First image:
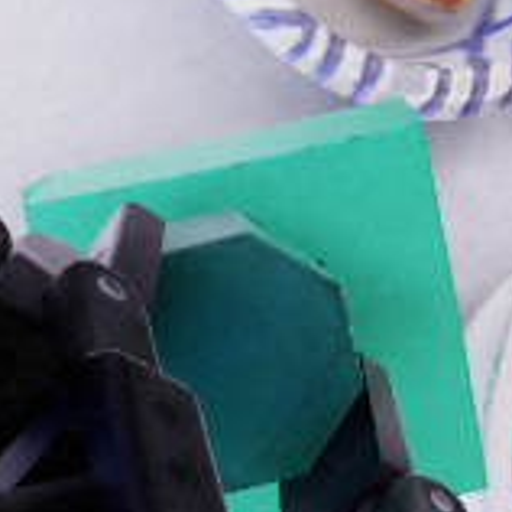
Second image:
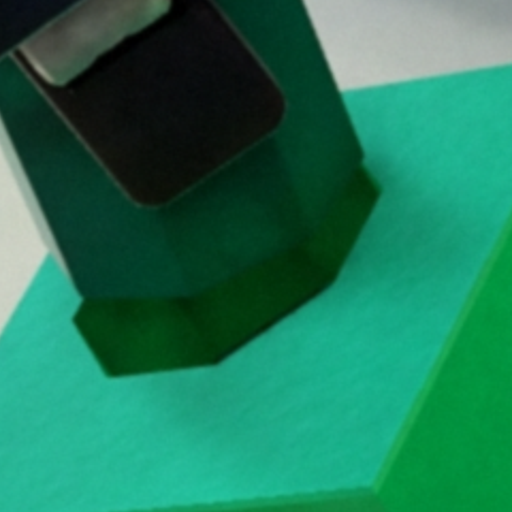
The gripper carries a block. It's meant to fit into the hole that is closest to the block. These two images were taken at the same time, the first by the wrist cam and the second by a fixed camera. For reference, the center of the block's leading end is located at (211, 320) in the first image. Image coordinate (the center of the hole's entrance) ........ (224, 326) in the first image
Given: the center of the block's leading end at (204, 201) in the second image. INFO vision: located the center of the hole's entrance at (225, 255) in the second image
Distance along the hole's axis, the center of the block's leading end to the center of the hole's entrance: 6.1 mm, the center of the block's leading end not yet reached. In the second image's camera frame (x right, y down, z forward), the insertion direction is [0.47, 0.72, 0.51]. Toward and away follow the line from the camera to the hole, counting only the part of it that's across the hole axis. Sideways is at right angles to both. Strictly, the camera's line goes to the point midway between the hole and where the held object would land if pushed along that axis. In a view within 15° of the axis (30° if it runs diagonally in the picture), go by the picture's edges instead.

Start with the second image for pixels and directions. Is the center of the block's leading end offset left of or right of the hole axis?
Right
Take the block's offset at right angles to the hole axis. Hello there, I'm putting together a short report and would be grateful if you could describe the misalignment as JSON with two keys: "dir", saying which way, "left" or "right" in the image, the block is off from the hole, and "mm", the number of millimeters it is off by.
{"dir": "right", "mm": 2}
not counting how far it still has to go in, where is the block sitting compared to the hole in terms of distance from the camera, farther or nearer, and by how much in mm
farther, 3 mm
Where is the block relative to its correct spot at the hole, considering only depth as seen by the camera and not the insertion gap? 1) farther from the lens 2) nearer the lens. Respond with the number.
1
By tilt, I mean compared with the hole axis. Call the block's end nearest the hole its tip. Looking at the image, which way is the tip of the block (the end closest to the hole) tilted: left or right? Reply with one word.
left
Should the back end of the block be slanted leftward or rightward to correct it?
It should be slanted leftward.
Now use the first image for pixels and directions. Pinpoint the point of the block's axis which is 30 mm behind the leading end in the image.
(222, 357)
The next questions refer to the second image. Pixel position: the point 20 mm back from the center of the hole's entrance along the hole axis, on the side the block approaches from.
(144, 136)
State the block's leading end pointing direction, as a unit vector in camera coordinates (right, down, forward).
[0.31, 0.79, 0.52]
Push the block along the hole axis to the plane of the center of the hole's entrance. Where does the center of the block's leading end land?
(228, 237)
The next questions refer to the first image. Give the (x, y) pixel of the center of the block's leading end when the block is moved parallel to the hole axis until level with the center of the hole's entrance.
(213, 310)
